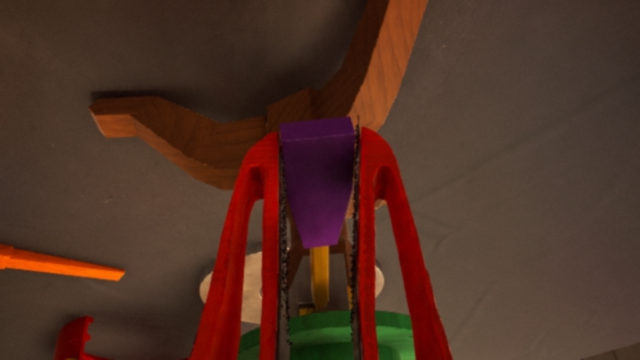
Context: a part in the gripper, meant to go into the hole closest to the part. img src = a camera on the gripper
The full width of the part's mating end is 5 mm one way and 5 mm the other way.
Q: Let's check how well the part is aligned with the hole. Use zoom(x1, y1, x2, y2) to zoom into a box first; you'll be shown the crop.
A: zoom(270, 250, 370, 350)
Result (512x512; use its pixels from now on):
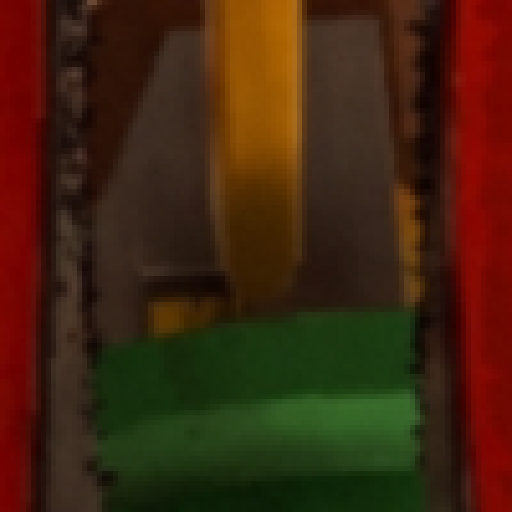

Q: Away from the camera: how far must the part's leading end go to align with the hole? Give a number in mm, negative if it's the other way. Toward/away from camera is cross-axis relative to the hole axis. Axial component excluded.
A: -2.0

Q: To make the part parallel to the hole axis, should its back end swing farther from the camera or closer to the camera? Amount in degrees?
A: Closer, 8°

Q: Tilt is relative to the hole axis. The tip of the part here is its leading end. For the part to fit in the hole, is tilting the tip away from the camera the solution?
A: Yes
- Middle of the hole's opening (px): (195, 315)
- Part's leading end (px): (257, 269)
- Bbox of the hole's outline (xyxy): [145, 267, 246, 364]
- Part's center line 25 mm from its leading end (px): (253, 37)
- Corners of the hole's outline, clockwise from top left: (145, 274), (239, 267), (246, 357), (150, 364)
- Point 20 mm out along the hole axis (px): (191, 182)
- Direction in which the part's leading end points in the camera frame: [0.01, 0.68, 0.74]
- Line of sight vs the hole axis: 21°
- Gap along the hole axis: 2.5 mm
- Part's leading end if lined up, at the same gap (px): (194, 300)
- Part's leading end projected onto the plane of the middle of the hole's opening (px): (257, 284)
